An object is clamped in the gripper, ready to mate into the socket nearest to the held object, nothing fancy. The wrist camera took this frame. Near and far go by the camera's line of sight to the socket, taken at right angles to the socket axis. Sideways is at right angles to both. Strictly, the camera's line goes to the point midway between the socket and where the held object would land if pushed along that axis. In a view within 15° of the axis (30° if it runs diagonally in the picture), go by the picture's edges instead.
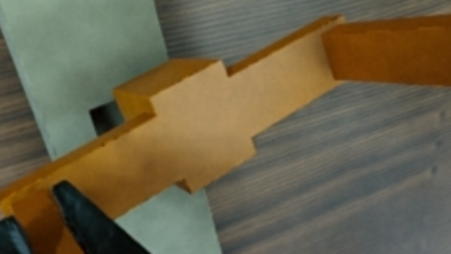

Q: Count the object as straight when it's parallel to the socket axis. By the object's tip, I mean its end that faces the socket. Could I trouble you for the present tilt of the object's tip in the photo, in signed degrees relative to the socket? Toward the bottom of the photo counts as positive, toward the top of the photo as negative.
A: +4°
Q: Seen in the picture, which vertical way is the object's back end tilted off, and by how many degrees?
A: Up, 4°
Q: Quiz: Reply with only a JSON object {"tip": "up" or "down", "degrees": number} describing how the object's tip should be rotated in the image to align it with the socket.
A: {"tip": "up", "degrees": 4}
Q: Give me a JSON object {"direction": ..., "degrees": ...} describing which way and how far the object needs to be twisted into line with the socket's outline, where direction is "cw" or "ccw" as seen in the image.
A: {"direction": "cw", "degrees": 6}
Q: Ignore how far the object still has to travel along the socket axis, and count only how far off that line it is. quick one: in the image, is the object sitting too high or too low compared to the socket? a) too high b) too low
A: a
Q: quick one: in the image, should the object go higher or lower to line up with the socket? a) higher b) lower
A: b
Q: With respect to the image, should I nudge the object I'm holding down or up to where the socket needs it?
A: down
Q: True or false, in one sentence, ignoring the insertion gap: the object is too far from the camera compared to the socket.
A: True, it is too far from the camera.
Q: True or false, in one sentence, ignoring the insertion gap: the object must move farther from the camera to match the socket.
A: False, it must not move farther from the camera.
